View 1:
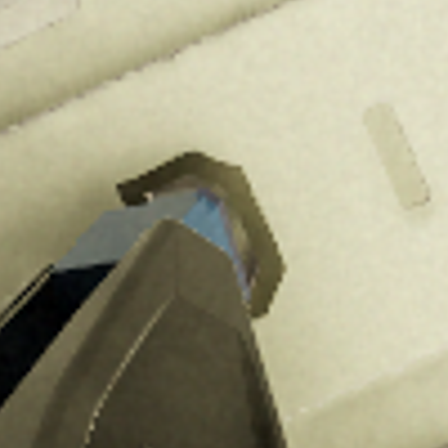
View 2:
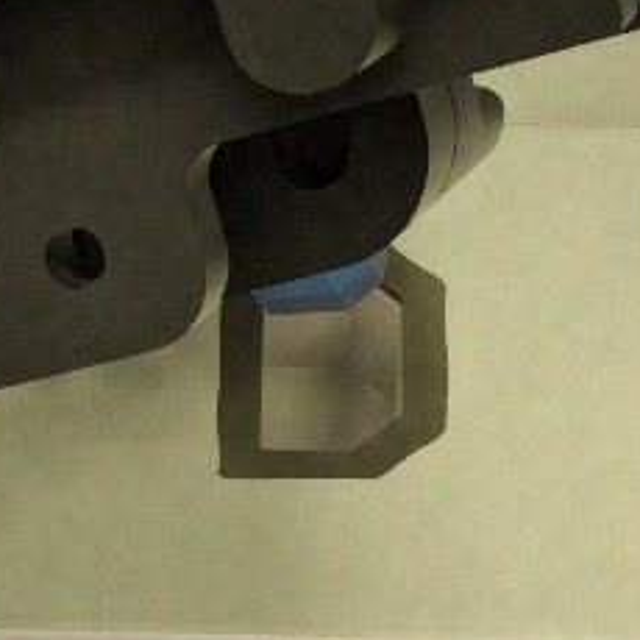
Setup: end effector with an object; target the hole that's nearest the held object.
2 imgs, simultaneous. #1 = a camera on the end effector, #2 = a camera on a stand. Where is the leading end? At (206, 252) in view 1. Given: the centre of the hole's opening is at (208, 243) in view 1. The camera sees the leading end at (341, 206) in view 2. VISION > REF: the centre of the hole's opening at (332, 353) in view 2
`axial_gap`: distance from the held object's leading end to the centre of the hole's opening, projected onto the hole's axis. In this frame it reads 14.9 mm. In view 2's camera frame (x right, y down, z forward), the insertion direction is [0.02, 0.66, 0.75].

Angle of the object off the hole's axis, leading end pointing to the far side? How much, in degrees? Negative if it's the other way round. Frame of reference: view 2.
13
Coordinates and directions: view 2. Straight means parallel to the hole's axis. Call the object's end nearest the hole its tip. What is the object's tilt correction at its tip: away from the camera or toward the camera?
The tip needs 13° toward the camera.
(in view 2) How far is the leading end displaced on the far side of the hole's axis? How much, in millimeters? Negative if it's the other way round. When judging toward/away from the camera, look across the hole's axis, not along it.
-0.1
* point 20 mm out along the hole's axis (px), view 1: (202, 255)
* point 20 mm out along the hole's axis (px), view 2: (340, 150)
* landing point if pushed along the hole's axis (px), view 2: (335, 354)
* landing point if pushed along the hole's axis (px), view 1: (210, 243)
